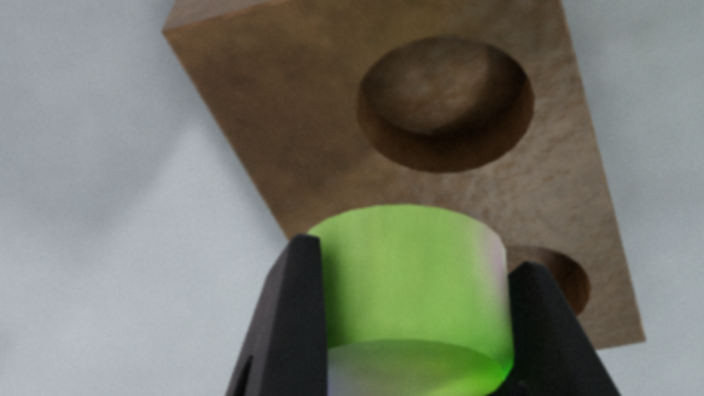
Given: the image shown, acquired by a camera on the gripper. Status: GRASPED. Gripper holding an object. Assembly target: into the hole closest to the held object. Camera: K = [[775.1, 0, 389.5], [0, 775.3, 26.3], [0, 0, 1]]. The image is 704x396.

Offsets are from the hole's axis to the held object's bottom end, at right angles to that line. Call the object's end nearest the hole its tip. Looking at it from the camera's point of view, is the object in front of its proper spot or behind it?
behind
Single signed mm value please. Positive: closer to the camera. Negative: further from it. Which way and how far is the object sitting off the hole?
-4.3
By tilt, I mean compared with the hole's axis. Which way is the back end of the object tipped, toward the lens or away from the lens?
Away from the lens
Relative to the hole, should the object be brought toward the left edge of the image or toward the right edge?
It should be brought toward the right edge.
